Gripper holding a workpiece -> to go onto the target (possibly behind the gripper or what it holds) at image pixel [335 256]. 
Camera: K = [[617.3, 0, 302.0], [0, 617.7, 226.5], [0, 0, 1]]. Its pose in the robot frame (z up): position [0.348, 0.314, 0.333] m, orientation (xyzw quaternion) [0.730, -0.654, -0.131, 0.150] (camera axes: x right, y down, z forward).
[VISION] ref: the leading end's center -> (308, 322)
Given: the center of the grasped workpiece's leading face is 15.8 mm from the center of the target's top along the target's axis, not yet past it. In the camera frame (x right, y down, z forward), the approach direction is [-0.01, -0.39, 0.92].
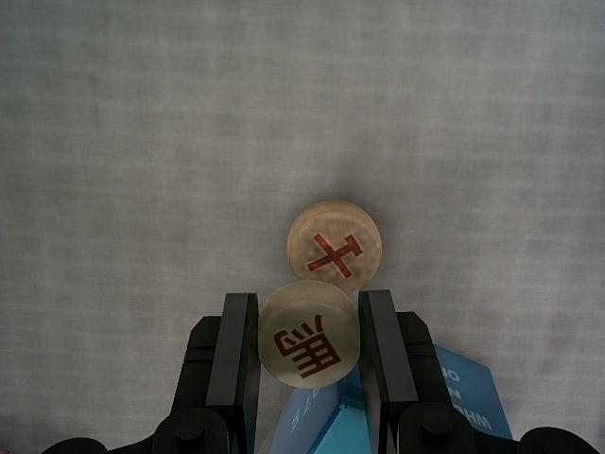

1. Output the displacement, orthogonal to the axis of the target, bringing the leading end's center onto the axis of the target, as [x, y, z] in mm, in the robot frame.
[11.0, -6.0, 0.0]

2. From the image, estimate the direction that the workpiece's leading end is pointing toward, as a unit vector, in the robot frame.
[0.00, 0.00, -1.00]

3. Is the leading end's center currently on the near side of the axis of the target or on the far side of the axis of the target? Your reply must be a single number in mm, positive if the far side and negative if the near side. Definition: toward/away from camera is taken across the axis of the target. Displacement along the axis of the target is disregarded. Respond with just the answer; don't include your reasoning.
9.6

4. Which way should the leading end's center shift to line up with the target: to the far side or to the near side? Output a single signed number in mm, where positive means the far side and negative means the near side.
-9.6

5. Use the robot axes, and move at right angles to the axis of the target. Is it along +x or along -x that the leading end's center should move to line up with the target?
+x

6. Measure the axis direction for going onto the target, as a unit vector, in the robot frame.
[0.00, 0.00, -1.00]
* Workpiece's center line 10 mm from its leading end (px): (309, 345)
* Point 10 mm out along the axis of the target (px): (337, 274)
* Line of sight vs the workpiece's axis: 32 degrees
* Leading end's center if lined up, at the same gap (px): (338, 285)
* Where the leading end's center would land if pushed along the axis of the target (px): (307, 291)
